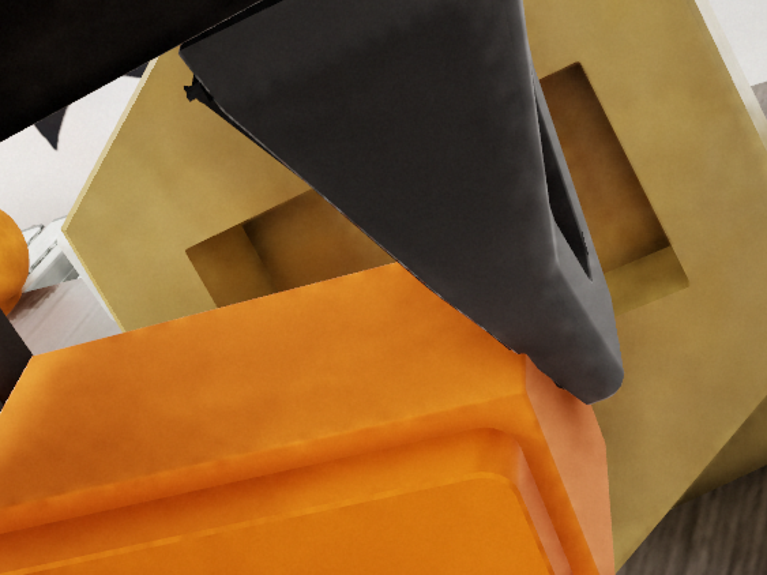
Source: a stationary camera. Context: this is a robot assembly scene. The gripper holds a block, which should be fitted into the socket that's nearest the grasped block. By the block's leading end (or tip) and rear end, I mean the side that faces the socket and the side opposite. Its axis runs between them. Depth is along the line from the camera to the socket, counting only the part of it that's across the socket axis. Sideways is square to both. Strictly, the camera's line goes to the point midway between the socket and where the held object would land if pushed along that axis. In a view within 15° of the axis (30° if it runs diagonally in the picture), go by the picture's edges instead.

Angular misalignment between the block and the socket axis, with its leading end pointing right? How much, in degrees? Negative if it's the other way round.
-12
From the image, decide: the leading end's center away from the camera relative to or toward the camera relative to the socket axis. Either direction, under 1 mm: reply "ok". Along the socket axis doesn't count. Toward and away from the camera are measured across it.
Away
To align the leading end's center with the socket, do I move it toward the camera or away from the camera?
Toward
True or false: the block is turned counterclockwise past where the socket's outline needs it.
False
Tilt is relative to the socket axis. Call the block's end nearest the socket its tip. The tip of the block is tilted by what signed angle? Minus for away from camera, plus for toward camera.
+9°
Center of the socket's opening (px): [428, 267]
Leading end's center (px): [319, 399]
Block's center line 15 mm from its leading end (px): [299, 485]
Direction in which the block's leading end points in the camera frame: [0.07, -0.50, 0.86]
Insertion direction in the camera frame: [0.19, -0.29, 0.94]
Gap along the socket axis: 31.2 mm
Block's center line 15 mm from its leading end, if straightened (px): [282, 459]
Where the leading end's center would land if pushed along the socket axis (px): [378, 304]
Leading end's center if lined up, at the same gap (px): [378, 356]
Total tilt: 15°
